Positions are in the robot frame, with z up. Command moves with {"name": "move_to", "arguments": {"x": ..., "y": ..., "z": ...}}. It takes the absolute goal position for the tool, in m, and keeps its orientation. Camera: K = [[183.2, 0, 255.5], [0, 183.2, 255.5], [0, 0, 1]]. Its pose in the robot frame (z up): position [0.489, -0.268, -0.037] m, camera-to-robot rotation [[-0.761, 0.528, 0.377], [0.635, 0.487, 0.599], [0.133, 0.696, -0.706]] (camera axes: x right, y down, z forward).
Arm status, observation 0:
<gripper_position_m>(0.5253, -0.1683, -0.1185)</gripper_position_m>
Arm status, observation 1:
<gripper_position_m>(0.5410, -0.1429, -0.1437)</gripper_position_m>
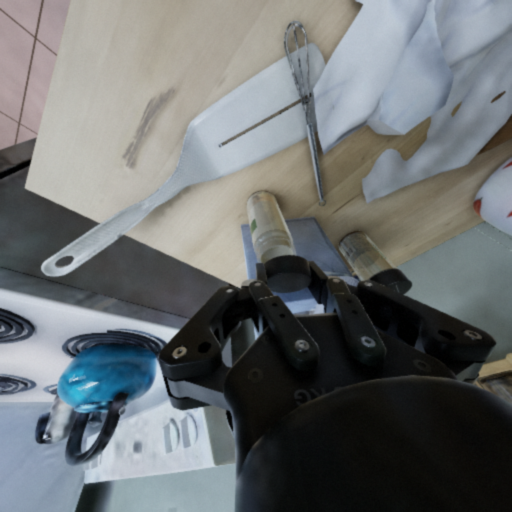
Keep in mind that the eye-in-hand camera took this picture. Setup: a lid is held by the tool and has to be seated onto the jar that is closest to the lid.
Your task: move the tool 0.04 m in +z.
{"name": "move_to", "arguments": {"x": 0.5410, "y": -0.1429, "z": -0.1037}}
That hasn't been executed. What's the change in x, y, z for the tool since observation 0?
(0.0157, 0.0254, -0.0252)
